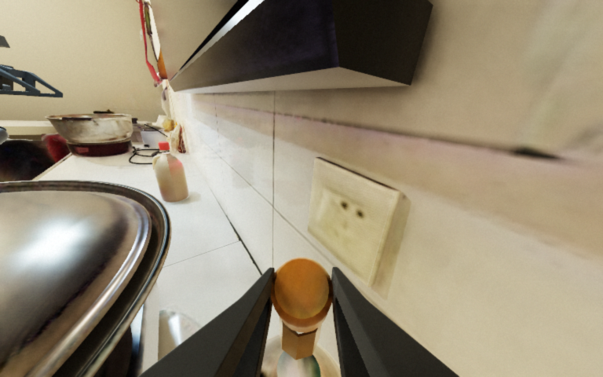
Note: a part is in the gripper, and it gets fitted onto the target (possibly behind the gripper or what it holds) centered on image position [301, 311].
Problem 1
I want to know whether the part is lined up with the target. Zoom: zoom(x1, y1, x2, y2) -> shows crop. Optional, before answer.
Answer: zoom(220, 230, 350, 360)
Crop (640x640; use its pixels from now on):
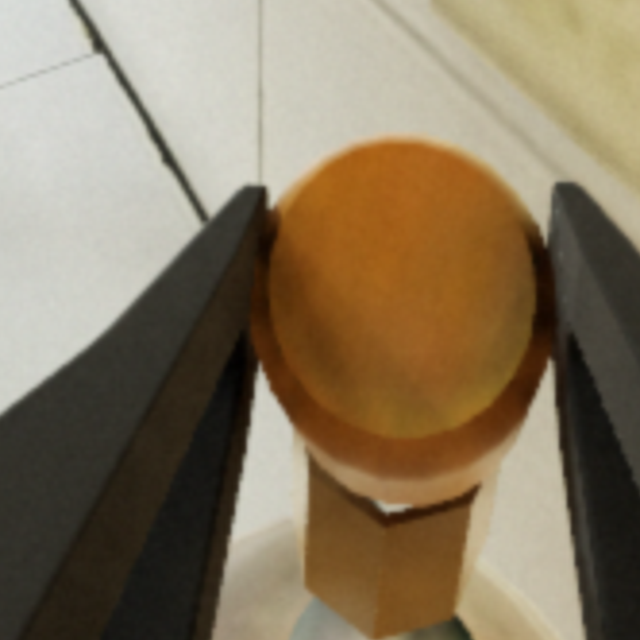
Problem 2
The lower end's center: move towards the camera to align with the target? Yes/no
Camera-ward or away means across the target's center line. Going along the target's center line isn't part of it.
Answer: yes
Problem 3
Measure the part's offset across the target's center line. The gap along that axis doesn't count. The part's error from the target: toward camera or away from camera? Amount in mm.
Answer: Away from camera, 2 mm.
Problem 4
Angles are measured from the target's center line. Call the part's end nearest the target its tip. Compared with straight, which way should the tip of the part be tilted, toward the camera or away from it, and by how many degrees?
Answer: Toward the camera, 23°
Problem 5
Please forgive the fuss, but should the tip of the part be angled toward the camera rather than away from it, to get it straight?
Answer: Yes
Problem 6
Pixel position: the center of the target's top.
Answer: x=399, y=403
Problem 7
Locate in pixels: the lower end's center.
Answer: x=406, y=342
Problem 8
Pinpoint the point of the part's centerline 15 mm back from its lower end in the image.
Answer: x=411, y=310
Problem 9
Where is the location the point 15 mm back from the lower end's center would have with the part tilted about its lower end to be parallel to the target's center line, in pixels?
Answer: x=415, y=261
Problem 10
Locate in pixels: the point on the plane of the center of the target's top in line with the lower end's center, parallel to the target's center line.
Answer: x=401, y=390
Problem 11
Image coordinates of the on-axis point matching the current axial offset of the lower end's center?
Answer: x=405, y=355
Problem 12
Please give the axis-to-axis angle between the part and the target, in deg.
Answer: 23
